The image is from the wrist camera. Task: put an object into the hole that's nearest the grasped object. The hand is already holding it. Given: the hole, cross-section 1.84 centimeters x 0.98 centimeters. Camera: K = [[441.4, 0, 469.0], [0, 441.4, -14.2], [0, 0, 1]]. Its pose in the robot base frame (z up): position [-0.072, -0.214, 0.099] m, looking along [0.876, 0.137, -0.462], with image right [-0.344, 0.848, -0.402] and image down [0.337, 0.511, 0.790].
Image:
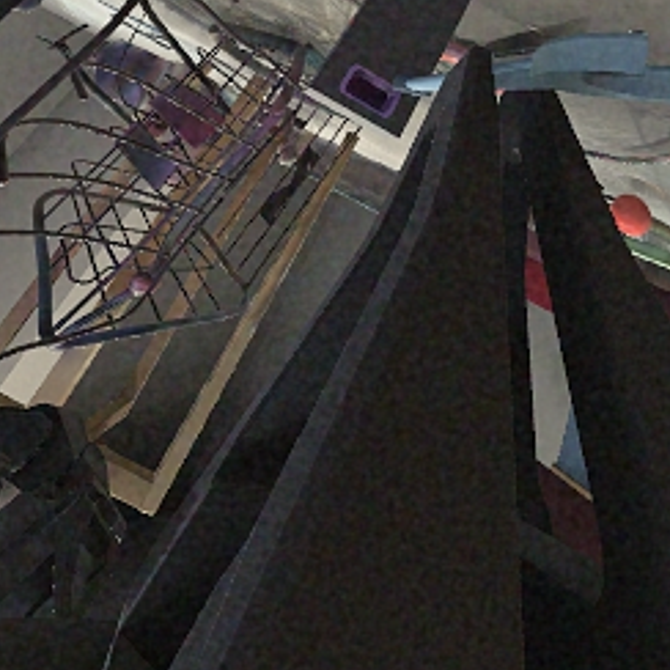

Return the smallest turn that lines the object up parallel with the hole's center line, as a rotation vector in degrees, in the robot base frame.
[-1, -6, -3]
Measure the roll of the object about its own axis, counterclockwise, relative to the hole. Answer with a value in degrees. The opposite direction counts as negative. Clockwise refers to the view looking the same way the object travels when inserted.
16.0
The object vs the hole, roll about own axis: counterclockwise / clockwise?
counterclockwise
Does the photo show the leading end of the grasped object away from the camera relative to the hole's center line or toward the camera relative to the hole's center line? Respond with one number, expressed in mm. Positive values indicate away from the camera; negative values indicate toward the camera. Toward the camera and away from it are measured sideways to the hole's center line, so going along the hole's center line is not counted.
9.7
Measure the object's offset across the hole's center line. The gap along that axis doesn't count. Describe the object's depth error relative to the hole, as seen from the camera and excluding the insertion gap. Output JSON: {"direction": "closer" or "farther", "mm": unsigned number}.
{"direction": "farther", "mm": 9.7}
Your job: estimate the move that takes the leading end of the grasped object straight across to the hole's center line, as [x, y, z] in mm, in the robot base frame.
[-0.9, -8.4, 5.2]
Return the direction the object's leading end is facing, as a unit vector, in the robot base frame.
[0.99, -0.05, -0.10]
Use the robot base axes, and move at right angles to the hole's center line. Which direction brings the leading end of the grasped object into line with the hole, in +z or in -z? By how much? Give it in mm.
+z, 5.2 mm
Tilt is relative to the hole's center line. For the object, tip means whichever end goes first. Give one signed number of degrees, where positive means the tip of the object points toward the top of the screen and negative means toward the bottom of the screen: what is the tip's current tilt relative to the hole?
2.1
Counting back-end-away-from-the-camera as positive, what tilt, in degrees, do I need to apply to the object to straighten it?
6.4 degrees
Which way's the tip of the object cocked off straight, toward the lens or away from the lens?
Away
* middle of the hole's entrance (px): [371, 91]
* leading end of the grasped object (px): [408, 86]
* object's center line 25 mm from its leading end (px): [426, 84]
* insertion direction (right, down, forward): [-0.43, 0.28, 0.86]
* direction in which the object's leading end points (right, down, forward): [-0.34, 0.23, 0.91]
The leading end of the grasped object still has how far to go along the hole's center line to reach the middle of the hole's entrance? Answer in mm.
Unclear when looking along the axis: about 4 to 23 mm. A look from the side would help.
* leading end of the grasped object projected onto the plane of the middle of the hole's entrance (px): [396, 89]
